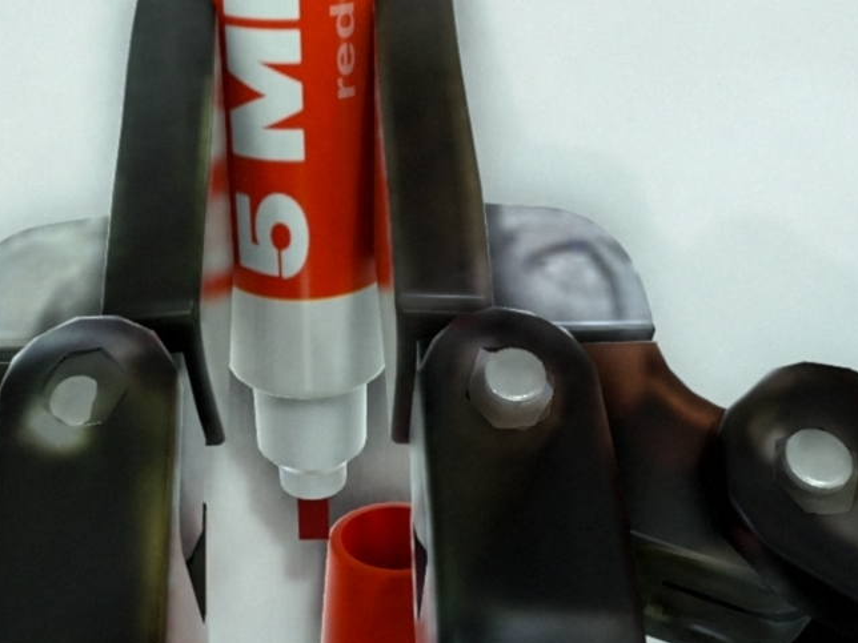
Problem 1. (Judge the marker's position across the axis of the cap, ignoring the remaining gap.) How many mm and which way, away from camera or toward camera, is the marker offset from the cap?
3.6 mm toward the camera.

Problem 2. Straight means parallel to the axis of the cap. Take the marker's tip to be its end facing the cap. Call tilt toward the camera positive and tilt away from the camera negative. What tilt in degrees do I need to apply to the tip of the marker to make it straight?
+4.3°

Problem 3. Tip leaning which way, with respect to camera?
Away from the camera.

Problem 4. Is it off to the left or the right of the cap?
left

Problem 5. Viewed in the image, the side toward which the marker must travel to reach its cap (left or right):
Right
